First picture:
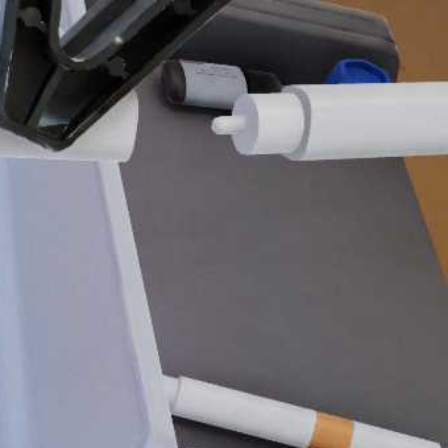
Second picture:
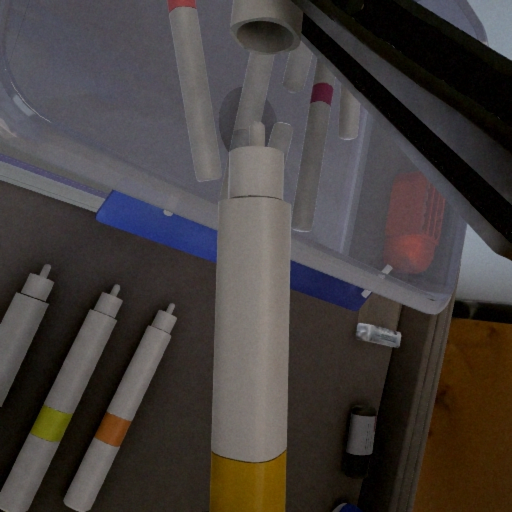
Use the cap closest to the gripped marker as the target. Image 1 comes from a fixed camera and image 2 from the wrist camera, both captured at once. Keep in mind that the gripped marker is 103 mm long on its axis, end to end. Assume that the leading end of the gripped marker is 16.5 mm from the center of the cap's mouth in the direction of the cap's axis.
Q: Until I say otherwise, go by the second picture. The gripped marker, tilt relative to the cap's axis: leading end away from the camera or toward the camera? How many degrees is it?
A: 0°
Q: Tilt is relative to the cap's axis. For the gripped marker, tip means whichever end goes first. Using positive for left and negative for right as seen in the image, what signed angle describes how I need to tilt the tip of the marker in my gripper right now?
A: -5°
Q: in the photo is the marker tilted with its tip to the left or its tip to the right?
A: left
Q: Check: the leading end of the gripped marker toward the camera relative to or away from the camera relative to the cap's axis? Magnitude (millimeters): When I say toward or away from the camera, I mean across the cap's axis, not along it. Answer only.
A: Toward, 0.1 mm
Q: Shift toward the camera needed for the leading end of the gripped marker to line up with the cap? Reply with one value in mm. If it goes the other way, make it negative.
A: -0.1
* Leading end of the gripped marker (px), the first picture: x=212, y=125
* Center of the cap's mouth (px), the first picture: x=123, y=122
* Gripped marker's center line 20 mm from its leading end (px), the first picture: x=313, y=122
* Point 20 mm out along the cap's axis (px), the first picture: x=230, y=128
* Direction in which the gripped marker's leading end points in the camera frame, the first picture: [-0.94, 0.11, -0.32]
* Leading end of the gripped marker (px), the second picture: x=257, y=121
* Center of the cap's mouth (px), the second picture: x=265, y=37
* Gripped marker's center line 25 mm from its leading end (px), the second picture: x=254, y=253
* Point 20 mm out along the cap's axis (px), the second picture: x=254, y=139
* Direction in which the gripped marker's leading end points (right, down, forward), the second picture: [0.02, -1.00, 0.06]
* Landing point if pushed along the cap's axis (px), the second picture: x=266, y=37
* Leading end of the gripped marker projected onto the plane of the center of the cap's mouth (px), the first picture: x=123, y=120
